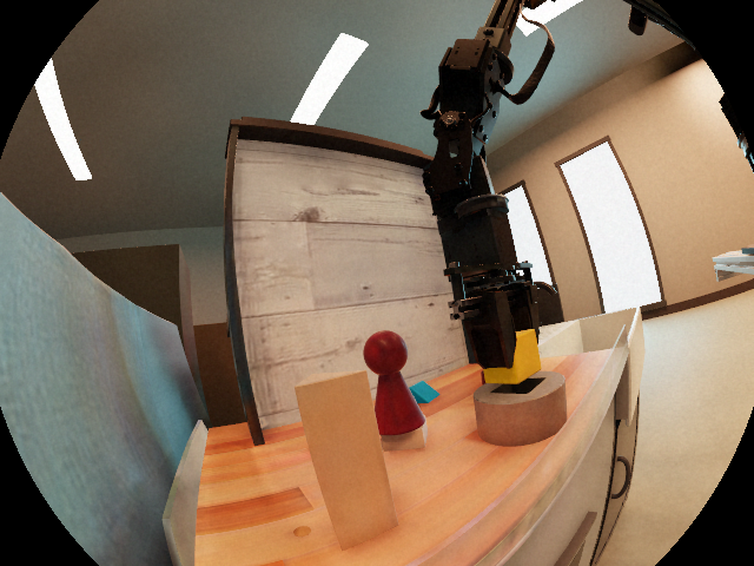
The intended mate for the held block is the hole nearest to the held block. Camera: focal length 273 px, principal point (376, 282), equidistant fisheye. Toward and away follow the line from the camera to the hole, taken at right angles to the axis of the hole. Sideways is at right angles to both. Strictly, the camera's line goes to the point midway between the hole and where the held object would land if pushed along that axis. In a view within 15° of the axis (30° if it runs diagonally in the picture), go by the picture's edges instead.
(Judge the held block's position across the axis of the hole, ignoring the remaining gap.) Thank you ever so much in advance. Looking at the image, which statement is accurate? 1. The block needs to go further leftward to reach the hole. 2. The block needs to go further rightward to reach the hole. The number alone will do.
2
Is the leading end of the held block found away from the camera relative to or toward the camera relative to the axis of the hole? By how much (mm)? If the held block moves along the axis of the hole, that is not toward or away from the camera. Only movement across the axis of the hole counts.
Can't tell exactly from this view: somewhere between 4 mm toward and 8 mm away. A closer look or another angle would help.
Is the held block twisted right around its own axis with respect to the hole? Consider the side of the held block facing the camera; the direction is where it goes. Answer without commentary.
No
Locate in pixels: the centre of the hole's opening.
(518, 385)
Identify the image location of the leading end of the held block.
(514, 376)
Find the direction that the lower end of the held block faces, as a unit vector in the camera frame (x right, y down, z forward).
[0.20, 0.96, -0.18]
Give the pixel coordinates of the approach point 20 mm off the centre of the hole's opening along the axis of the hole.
(515, 357)
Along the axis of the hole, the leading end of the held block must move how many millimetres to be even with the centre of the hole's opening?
6 mm
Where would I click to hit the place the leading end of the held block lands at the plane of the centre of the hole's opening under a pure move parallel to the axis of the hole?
(515, 385)
